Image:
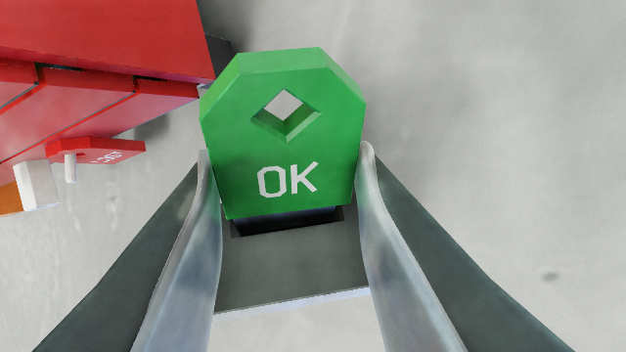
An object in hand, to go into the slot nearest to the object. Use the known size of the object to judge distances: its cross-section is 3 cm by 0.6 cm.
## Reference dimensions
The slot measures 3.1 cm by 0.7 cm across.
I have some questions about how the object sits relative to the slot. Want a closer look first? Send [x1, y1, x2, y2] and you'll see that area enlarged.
[160, 0, 480, 320]
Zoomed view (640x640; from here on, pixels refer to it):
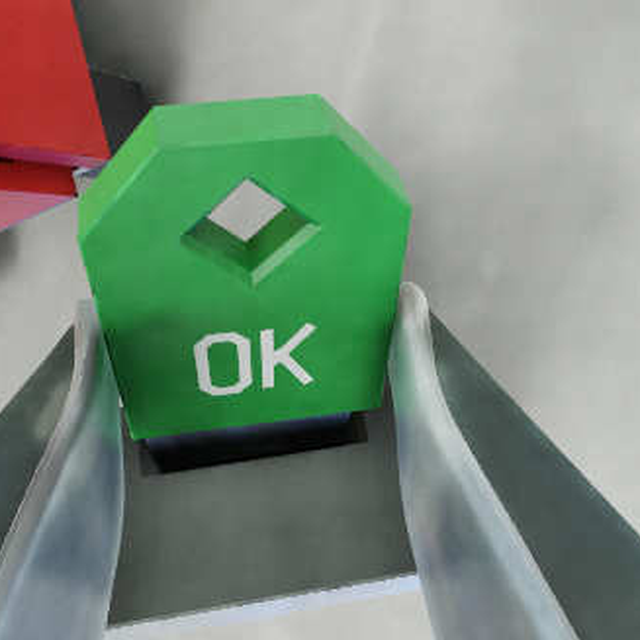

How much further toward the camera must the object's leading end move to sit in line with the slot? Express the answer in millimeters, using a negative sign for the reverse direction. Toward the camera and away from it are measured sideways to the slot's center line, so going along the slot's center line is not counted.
0.1

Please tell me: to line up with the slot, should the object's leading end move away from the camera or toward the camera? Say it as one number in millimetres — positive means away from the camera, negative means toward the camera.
-0.1

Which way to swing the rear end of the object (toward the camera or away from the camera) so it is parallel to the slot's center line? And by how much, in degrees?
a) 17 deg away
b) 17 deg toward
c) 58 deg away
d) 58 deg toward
b

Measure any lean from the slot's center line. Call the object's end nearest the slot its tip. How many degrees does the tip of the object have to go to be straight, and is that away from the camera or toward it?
17°, away from the camera

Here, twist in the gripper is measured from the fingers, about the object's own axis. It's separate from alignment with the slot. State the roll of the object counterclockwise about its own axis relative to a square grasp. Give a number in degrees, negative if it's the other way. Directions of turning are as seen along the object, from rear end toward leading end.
6
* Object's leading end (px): [255, 404]
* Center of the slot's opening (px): [253, 434]
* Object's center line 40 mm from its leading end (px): [241, 117]
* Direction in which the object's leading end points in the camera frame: [-0.02, 0.64, 0.77]
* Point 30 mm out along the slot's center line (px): [251, 349]
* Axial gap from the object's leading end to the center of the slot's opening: 12.2 mm
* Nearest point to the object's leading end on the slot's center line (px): [253, 405]
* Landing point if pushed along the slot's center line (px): [256, 433]
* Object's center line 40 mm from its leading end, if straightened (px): [253, 232]
